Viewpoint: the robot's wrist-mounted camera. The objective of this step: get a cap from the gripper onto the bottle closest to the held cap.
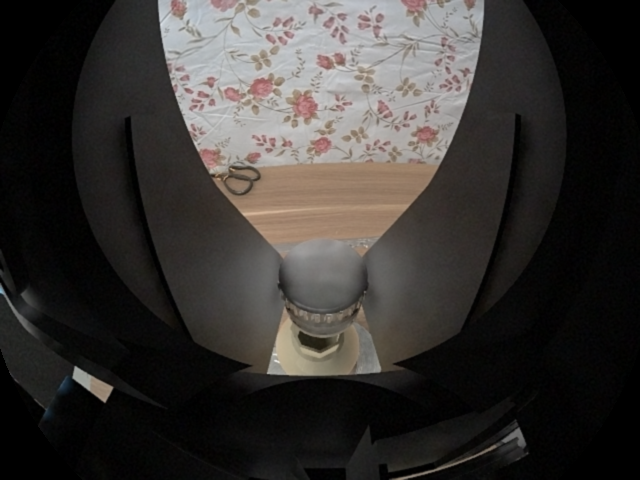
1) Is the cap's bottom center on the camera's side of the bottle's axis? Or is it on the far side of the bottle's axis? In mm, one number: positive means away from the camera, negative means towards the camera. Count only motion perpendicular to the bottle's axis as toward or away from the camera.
7.2
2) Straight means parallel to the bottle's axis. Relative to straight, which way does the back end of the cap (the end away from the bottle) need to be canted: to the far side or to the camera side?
Camera side
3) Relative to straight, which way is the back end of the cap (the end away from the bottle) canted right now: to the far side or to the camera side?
Far side
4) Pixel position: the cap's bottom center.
(322, 303)
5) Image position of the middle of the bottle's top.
(318, 326)
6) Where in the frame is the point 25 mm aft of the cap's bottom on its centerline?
(323, 276)
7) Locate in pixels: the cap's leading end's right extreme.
(358, 302)
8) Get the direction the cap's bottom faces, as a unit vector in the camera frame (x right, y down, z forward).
[0.01, 0.64, 0.77]
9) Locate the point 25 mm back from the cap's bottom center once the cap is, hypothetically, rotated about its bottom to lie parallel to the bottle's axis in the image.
(323, 281)
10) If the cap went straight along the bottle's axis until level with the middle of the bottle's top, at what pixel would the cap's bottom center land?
(322, 312)
